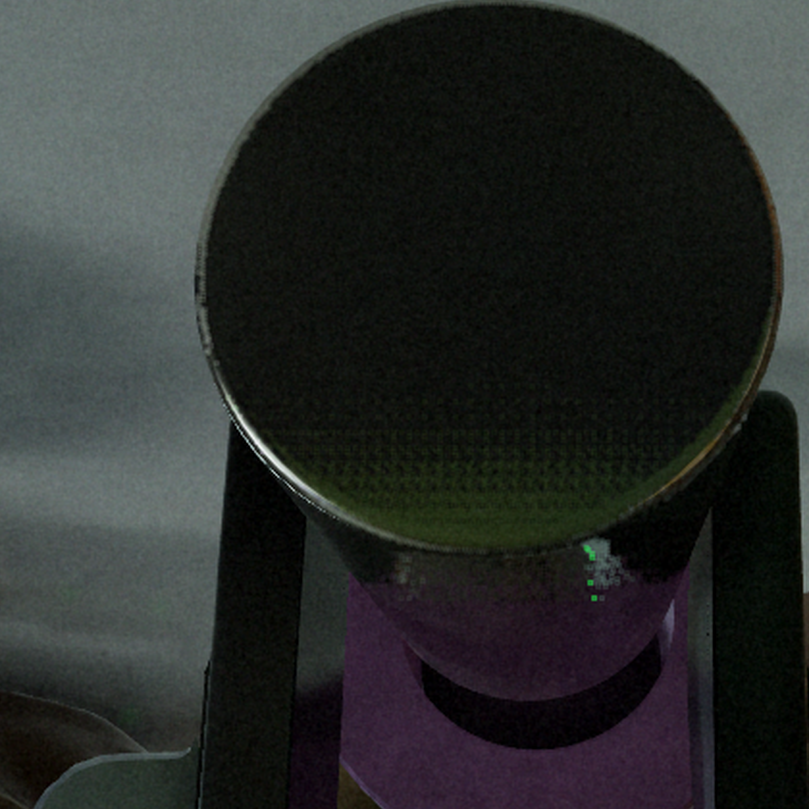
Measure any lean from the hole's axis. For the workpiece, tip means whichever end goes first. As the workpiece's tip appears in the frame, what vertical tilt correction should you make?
Tip tilted down
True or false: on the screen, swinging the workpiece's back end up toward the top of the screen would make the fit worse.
False
